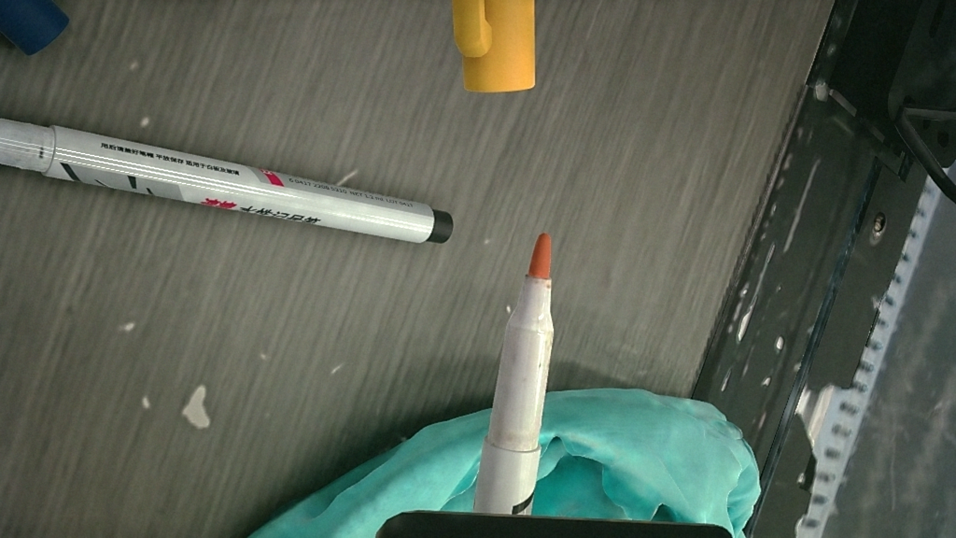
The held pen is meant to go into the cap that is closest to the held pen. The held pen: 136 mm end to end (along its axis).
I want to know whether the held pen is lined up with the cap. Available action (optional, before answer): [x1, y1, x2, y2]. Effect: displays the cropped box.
[330, 0, 830, 500]
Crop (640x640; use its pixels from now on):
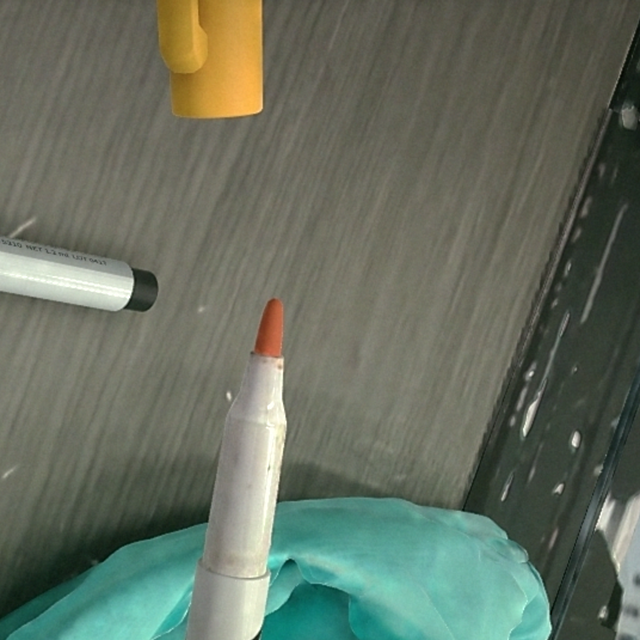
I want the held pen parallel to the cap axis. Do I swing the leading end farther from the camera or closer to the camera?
Closer
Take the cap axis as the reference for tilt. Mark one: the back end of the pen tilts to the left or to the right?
left
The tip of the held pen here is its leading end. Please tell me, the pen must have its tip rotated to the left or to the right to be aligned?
To the left.
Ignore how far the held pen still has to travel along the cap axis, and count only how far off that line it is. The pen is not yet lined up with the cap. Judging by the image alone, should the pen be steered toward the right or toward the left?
Toward the left
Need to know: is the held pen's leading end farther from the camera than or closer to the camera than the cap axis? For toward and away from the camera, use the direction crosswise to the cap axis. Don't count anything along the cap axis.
Farther
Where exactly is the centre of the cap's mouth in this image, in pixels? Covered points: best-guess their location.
(217, 112)
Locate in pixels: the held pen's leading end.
(275, 298)
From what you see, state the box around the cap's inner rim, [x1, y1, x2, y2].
[179, 107, 255, 117]
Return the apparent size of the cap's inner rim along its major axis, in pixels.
76
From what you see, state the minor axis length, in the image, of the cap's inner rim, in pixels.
9
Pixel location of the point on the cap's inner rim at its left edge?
(179, 113)
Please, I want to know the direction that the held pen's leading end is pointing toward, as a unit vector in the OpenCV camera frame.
[0.14, -0.98, -0.14]
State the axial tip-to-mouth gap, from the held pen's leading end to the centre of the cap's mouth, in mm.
25
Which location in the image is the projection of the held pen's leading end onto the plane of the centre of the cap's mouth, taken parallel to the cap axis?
(271, 105)
